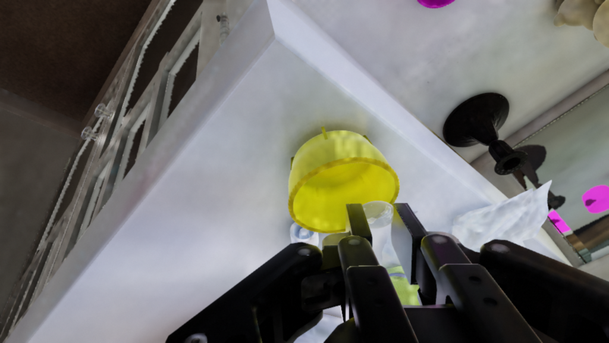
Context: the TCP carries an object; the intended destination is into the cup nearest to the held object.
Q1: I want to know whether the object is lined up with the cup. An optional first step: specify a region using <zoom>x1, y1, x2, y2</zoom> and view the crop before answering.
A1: <zoom>240, 70, 500, 330</zoom>
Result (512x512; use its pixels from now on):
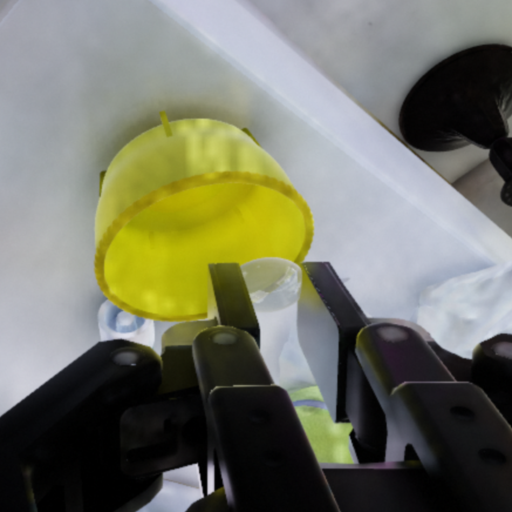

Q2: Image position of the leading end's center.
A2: (265, 276)

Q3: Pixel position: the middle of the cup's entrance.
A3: (206, 257)

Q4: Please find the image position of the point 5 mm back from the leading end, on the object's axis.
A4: (268, 293)

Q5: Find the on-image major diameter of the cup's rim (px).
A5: 207

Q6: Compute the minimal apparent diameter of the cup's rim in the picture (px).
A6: 125

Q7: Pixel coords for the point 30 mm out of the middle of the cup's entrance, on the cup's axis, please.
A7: (237, 356)

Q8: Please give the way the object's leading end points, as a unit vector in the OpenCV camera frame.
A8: [0.00, -0.76, 0.65]

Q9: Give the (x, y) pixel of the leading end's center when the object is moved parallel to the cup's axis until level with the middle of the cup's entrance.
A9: (252, 243)

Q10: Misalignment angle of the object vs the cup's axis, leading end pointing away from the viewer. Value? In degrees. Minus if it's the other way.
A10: 0

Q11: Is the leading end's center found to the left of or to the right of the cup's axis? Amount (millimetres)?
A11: 12.8 mm right

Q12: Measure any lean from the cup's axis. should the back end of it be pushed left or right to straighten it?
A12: right

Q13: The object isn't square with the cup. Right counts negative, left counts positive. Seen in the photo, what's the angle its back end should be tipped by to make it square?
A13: -10°

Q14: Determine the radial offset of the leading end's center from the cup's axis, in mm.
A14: 12.8
